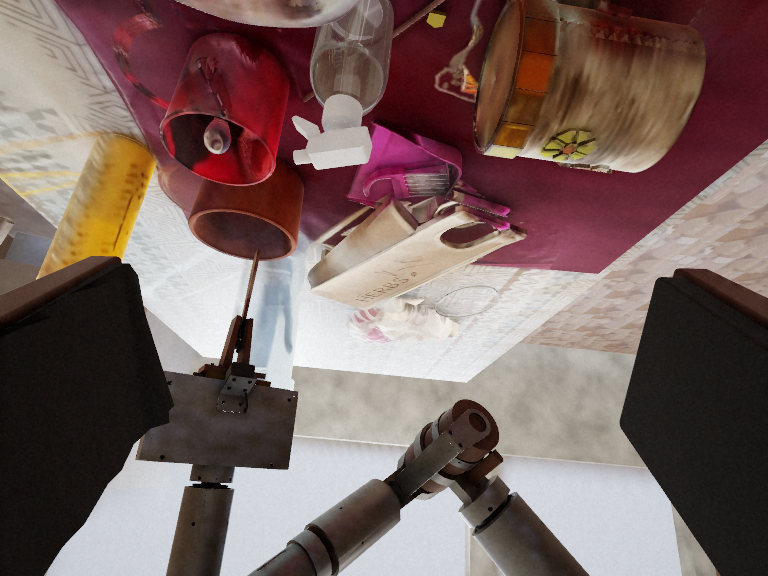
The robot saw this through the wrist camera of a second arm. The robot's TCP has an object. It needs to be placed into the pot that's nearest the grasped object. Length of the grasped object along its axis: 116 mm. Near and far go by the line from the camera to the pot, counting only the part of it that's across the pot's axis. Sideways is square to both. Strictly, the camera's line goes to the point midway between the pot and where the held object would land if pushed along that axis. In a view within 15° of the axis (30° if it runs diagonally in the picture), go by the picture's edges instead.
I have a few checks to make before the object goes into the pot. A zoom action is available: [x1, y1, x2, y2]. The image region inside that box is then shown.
[160, 160, 380, 380]
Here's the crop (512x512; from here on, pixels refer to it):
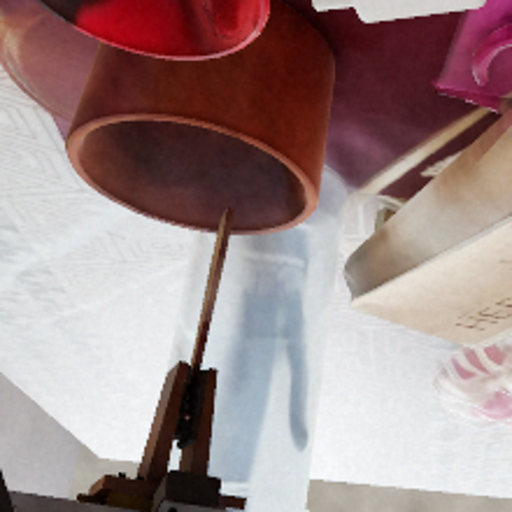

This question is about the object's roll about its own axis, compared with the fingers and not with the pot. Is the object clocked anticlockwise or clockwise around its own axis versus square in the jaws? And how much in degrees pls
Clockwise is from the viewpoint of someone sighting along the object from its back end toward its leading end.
Can't tell exactly from this view: somewhere between 25 deg clockwise and 17 deg anticlockwise. I'd look again from closer, or from another side.
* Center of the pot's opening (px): (195, 180)
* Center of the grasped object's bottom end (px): (227, 213)
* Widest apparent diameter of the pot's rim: 234 px
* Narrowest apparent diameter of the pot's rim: 99 px
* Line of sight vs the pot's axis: 64 deg
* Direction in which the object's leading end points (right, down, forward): [0.06, -0.89, 0.44]
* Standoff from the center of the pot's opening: 5.6 mm
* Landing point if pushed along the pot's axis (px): (229, 203)
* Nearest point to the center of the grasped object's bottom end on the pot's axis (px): (192, 190)
